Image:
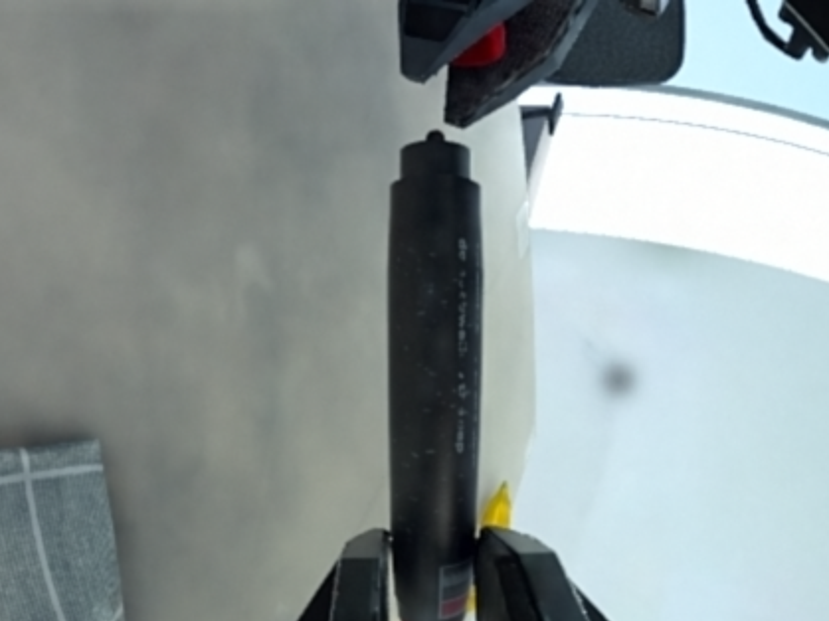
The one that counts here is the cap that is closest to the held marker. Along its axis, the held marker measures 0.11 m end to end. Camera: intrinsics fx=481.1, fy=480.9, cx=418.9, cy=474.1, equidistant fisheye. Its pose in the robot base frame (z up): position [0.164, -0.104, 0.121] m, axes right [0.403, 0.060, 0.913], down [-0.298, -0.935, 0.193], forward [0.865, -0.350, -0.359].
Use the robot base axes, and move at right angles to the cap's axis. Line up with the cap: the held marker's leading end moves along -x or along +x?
+x
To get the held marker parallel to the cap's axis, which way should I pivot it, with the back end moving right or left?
left
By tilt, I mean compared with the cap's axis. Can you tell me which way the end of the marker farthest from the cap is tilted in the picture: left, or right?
Right
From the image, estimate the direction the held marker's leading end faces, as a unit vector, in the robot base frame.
[0.03, 1.00, -0.08]
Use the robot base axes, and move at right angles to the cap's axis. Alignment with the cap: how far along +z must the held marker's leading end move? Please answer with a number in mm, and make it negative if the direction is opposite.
2
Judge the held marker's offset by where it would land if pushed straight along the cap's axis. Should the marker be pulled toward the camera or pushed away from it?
pushed
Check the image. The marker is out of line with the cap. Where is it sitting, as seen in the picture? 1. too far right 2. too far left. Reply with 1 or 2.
2
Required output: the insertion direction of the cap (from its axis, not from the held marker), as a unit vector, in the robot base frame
[0.06, 1.00, 0.01]
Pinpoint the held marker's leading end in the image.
[435, 129]
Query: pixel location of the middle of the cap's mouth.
[461, 46]
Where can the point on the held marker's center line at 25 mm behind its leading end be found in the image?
[435, 246]
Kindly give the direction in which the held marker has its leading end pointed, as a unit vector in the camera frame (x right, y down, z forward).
[0.00, -0.96, -0.29]
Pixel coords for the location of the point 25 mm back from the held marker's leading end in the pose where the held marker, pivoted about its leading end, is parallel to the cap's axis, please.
[424, 245]
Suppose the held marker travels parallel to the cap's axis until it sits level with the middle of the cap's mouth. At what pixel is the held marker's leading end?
[445, 36]
